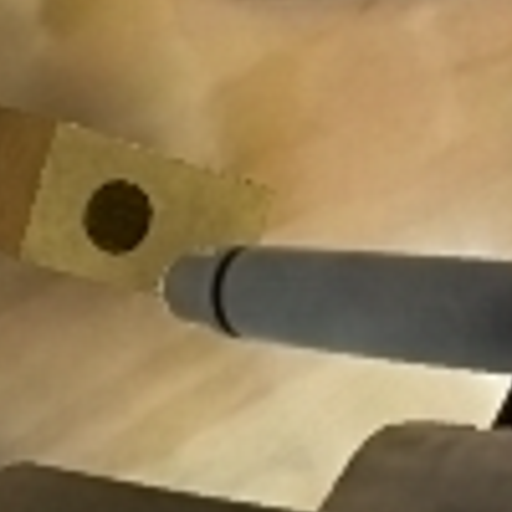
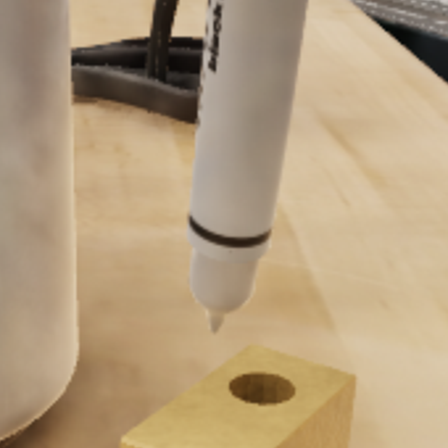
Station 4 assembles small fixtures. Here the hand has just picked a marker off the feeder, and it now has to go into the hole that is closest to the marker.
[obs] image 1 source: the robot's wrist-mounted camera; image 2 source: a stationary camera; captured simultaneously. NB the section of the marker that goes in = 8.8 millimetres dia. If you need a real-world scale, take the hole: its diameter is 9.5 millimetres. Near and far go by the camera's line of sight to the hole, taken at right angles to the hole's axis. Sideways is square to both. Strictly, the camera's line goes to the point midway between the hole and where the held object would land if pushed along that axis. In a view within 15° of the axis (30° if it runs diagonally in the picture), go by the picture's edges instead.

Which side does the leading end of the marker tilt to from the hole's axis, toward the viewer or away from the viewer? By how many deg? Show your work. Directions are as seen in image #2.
If it were straight, the marker would be seen about 65° from end-on
It's seen about 52° from end-on
Its rear end leans 65 - 52 = 13° toward the viewer, so its leading end points away from the viewer
Answer: Away, 13°
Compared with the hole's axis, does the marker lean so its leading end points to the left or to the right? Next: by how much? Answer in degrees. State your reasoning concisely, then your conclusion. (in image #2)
Leading end at (214, 331)
30 mm back along its center line: (244, 127)
If it were straight, that would be at (223, 104)
The difference has a component of 22.2 px to the right
At about 8.54 px/mm, that's 22.2 / 8.54 = 2.6 mm
Its rear end leans asin(2.6 / 30) = 5° that way, so its leading end points to the left
Answer: Left, 5°
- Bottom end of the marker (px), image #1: (153, 284)
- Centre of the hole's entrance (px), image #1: (118, 217)
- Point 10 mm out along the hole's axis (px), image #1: (154, 230)
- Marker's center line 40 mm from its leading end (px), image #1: (413, 305)
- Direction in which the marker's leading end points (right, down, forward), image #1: [-0.80, 0.06, 0.60]
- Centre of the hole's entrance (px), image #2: (262, 388)
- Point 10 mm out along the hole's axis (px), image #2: (266, 322)
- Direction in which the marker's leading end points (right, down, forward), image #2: [-0.16, 0.70, 0.69]
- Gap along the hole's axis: 8.0 mm
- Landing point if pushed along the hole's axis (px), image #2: (212, 384)
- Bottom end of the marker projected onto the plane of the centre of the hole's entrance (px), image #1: (125, 271)
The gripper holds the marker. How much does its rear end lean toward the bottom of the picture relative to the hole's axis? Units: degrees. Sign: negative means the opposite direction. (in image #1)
-11
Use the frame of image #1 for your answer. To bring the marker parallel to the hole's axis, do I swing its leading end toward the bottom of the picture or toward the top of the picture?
Up
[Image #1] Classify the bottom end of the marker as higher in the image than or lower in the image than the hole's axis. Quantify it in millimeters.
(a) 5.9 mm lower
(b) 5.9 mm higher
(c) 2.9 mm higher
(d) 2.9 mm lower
a
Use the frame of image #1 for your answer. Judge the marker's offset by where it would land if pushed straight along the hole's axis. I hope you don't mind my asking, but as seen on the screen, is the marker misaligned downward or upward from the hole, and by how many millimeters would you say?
Downward, 5.9 mm
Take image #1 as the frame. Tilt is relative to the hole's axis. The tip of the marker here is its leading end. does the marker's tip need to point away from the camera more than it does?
yes
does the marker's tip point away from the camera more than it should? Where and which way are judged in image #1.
no
